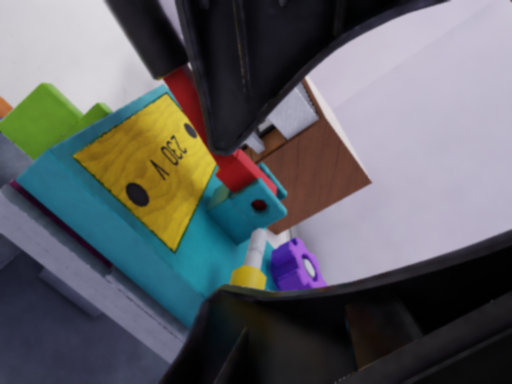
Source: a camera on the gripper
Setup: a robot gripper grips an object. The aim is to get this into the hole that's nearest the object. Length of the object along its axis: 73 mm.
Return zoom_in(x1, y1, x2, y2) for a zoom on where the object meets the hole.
zoom_in(220, 170, 330, 280)
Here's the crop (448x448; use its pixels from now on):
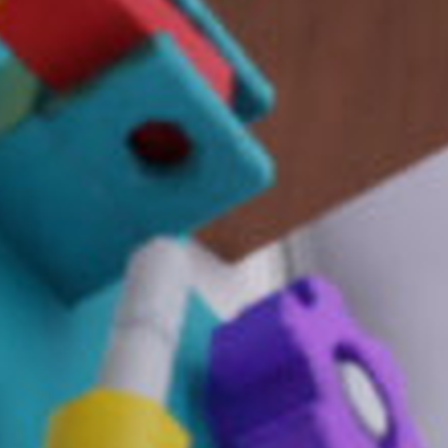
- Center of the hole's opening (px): (157, 154)
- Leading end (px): (164, 251)
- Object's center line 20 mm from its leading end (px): (140, 353)
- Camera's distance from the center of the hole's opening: 18.8 cm
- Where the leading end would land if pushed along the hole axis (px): (176, 170)
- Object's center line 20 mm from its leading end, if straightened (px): (149, 350)

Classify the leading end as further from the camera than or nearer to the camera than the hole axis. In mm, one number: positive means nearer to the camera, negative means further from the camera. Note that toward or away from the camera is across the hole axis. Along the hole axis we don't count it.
-2.2

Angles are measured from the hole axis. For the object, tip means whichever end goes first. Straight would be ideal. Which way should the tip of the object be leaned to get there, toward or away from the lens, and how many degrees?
Away from the lens, 2°

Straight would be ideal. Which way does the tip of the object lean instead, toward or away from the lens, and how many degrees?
Toward the lens, 2°

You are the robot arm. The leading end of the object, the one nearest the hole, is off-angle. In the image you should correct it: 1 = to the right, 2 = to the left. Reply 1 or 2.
2

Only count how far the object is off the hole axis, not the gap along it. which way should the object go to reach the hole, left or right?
left

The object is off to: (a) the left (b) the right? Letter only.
b
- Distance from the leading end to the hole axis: 3.9 mm
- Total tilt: 4 degrees
